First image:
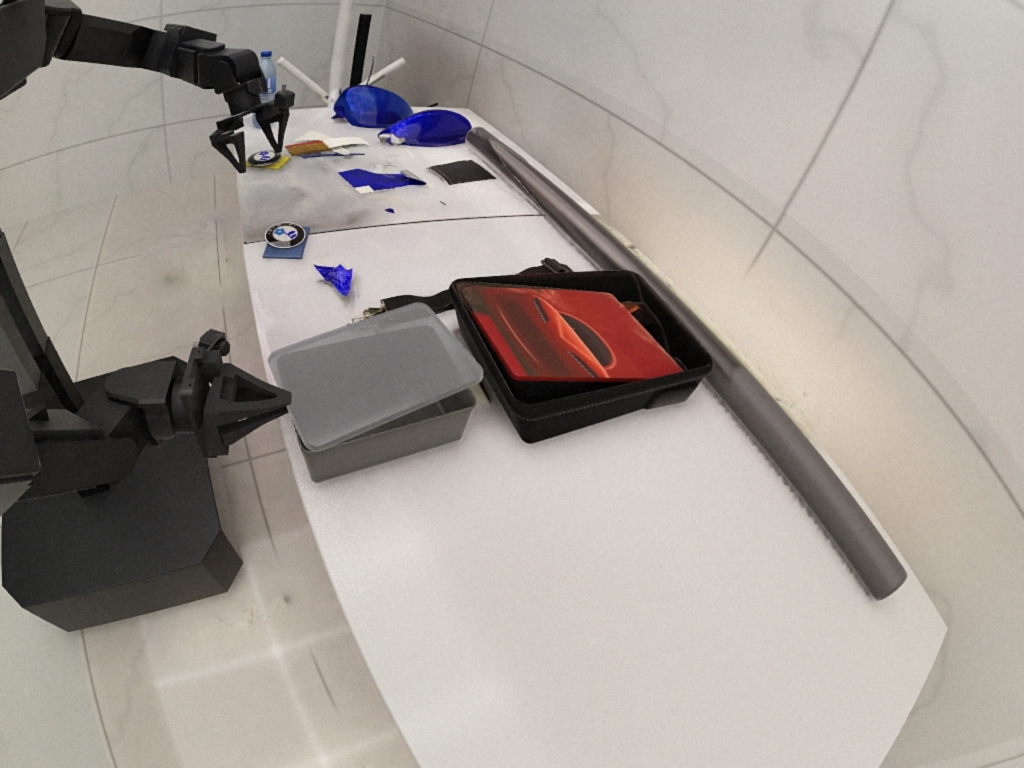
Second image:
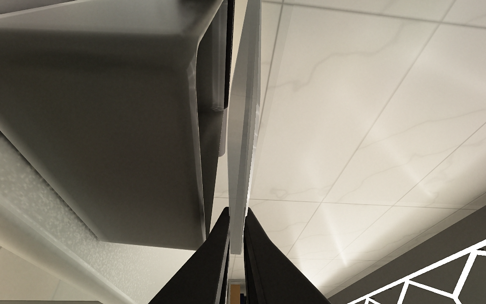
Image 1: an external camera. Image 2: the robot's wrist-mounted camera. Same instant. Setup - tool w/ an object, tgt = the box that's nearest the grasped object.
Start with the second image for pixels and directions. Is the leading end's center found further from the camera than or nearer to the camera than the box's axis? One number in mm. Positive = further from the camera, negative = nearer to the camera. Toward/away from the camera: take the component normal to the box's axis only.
-2

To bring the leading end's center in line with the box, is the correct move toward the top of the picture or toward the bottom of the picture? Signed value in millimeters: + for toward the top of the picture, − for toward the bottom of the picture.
2

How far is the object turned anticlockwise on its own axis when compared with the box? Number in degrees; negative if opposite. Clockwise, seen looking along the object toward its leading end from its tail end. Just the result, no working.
7

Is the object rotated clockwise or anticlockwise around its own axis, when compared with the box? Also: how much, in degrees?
anticlockwise, 7°

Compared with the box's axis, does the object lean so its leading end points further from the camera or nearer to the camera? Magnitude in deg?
further, 5°

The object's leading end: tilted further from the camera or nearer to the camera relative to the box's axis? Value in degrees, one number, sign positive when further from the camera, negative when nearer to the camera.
5
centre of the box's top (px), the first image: [373, 380]
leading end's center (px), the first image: [372, 369]
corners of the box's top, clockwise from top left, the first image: [274, 355], [431, 323], [480, 405], [302, 455]
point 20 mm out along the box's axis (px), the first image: [374, 368]
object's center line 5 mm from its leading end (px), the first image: [372, 365]
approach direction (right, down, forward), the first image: [-0.25, 0.65, 0.72]
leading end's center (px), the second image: [242, 106]
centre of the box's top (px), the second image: [219, 102]
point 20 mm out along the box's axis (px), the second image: [242, 104]
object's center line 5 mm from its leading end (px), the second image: [248, 106]
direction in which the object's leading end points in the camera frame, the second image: [-1.00, -0.07, 0.01]
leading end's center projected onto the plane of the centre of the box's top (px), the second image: [218, 104]
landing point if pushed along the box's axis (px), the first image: [372, 381]

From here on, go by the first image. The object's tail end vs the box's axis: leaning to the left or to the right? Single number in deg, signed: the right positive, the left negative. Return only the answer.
-5

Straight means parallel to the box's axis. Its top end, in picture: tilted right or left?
left

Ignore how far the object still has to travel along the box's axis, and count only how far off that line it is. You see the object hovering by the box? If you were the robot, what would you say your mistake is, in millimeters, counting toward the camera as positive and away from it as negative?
+1 mm
